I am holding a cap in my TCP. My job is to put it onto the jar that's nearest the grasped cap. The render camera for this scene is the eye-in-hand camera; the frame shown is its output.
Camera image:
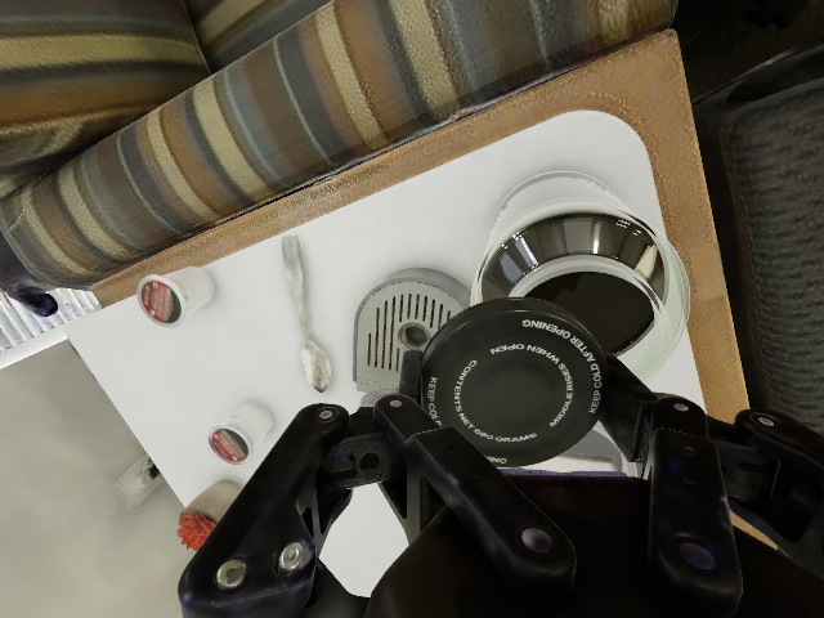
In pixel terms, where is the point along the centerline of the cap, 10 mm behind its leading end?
[513, 397]
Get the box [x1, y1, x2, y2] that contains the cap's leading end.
[416, 296, 601, 452]
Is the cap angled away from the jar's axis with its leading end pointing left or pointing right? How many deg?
left, 12°
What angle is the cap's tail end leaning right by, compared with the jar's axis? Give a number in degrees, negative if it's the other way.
12
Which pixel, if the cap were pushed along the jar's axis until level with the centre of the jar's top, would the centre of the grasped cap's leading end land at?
[509, 360]
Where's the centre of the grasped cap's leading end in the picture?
[508, 380]
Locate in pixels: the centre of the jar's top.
[581, 342]
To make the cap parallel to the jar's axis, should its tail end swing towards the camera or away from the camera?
towards
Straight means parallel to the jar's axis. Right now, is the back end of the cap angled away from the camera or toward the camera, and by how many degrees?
Away from the camera, 3 degrees
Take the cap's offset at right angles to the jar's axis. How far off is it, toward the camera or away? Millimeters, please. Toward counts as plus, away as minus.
-6.7 mm
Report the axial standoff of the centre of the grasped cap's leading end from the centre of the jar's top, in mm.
15.1 mm
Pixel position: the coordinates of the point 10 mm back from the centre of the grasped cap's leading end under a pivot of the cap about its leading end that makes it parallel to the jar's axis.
[507, 396]
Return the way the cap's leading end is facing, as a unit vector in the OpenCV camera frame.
[0.02, -0.41, 0.91]
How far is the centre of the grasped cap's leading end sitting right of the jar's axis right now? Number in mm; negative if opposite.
-26.9
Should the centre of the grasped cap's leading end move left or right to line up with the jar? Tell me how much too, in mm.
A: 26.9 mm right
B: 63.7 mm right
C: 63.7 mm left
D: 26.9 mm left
A
